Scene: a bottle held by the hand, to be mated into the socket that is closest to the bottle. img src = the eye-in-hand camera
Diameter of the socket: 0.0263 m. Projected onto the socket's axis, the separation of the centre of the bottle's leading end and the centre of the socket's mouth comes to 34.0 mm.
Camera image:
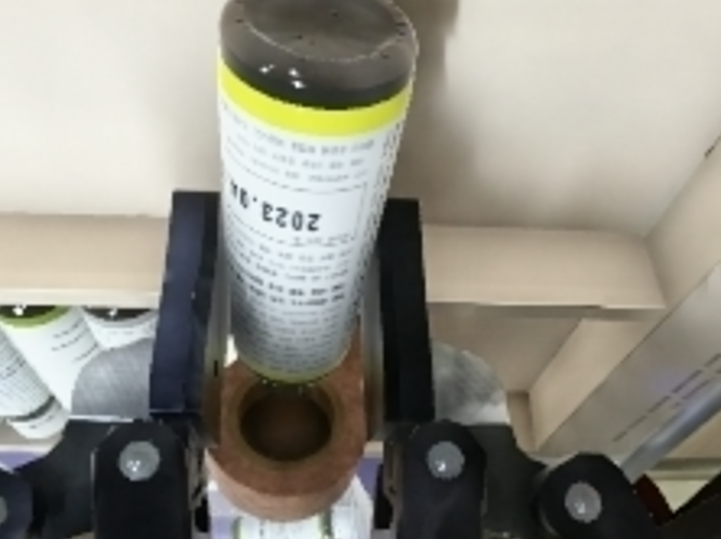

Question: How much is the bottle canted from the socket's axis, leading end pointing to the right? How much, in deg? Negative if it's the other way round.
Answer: -1.0
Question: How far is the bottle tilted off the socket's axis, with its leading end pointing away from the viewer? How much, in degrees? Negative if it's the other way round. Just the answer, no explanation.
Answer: -3.5
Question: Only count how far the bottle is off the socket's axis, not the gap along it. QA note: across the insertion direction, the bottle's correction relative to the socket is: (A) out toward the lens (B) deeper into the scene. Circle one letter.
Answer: B
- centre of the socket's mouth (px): (286, 415)
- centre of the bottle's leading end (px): (288, 363)
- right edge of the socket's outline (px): (335, 419)
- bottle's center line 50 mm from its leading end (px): (307, 165)
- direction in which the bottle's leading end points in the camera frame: [-0.12, 0.52, 0.84]
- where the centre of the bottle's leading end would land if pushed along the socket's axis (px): (284, 428)
